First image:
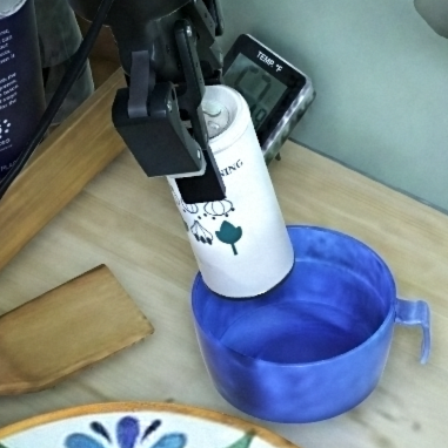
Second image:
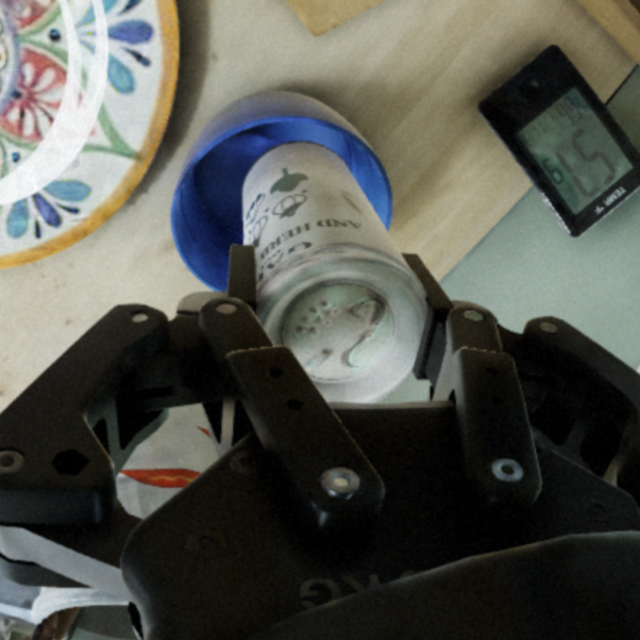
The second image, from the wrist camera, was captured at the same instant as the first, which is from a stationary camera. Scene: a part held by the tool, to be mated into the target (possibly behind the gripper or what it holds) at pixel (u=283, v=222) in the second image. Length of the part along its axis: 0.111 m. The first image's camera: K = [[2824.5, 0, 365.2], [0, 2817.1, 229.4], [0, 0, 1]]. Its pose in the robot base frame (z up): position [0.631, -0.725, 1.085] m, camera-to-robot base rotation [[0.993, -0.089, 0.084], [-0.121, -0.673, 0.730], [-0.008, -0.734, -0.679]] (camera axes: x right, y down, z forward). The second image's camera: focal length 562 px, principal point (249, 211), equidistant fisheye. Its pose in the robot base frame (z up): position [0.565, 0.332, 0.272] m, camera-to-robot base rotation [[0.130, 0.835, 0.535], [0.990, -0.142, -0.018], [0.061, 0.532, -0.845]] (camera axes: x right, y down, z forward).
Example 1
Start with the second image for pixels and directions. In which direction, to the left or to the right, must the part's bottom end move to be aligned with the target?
left

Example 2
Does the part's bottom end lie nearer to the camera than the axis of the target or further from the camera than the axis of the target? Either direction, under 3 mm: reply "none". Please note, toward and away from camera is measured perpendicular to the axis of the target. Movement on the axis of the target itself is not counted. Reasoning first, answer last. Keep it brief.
The second image: leading end at (299, 196), target at (283, 222)
The first image: leading end at (248, 266), target at (294, 293)
Let g be the gap along the axis, d the offset away from the second image's camera, and s the offset to the right in the second image
s ≈ 9.5 mm
In the second image it looks -9.5 mm out along the axis: 0.56 g + 0.83 d - 0.03 s = -9.5
In the first image it looks -23.2 mm across the axis (right is positive): 0.98 d - 0.18 s = -23.2
Solving: g = 16.0 mm, d = -21.9 mm
So: nearer

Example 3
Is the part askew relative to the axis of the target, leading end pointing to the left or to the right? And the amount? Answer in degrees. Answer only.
0°

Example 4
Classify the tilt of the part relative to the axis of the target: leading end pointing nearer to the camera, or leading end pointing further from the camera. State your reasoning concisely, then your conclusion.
Leading end at (299, 196)
50 mm back along its center line: (312, 245)
If it were straight, that would be at (318, 267)
The difference has a component of 21.5 px nearer to the camera
At about 2.22 px/mm, that's 21.5 / 2.22 = 9.7 mm
Its rear end leans asin(9.7 / 50) = 11° that way, so its leading end points further from the camera
So: further
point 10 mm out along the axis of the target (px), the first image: (293, 280)
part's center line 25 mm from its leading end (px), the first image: (238, 234)
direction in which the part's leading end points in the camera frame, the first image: [0.20, 0.69, 0.70]
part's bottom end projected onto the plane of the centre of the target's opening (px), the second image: (294, 178)
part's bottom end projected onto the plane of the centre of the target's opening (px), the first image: (250, 288)

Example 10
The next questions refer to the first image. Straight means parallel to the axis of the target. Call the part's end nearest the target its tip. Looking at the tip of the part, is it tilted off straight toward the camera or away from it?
Away

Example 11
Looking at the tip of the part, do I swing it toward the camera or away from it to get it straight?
Toward
